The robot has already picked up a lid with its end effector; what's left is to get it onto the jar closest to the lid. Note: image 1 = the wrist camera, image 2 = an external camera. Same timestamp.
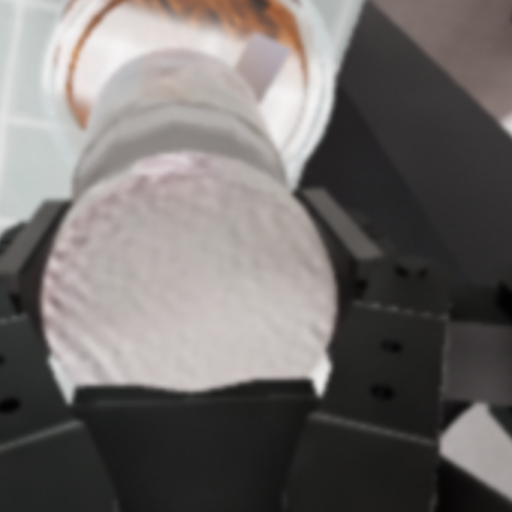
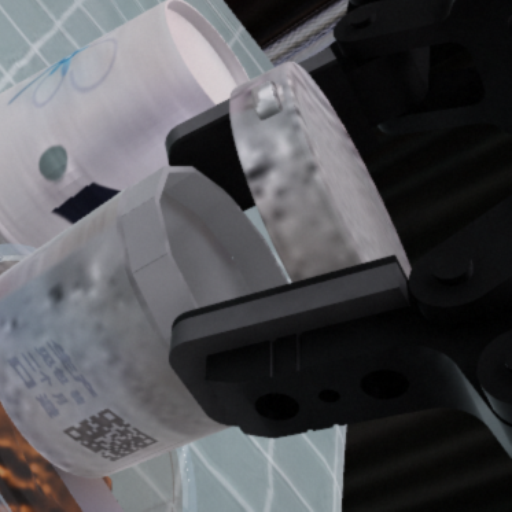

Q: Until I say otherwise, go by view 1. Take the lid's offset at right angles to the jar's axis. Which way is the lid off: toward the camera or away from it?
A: Away from the camera, 3.1 mm.
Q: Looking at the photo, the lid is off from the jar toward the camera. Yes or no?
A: No
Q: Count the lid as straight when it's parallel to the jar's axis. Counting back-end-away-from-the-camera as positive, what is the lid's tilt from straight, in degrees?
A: -8 degrees
